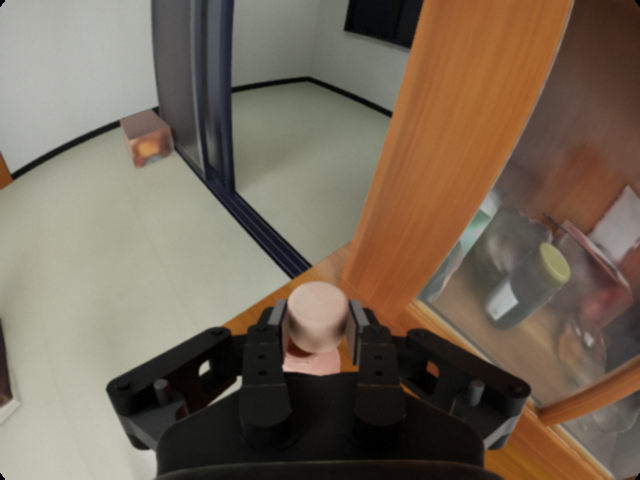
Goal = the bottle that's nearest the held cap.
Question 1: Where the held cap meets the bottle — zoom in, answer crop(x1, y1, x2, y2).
crop(260, 270, 390, 400)
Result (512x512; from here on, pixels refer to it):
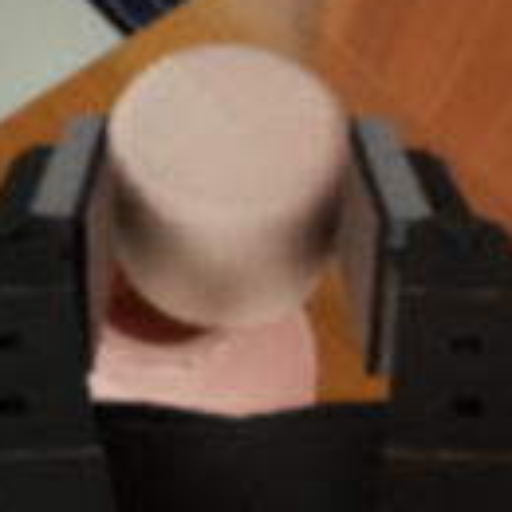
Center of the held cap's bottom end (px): (226, 234)
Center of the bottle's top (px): (162, 268)
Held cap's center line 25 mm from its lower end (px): (229, 134)
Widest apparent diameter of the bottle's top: 185 px
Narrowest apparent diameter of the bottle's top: 167 px
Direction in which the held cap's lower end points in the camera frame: [-0.03, 0.79, 0.61]
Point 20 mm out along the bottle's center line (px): (173, 219)
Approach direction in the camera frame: [-0.14, 0.67, 0.73]
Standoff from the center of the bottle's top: 10.5 mm
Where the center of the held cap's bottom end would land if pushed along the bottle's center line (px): (217, 259)
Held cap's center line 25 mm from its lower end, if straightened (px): (250, 161)
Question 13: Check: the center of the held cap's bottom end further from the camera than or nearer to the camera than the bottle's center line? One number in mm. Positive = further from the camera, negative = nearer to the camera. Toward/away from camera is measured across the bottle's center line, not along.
4.2
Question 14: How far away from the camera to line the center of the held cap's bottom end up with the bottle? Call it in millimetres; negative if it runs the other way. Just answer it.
-4.2
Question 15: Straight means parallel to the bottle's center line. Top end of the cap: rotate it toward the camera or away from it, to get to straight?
Toward
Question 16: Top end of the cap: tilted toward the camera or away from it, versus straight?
Away
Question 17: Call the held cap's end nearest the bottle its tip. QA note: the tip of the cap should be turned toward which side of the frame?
Left
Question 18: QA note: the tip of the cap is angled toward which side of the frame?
Right
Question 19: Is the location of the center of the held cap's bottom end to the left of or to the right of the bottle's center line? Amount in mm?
Right, 8.2 mm
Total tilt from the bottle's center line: 11.8°
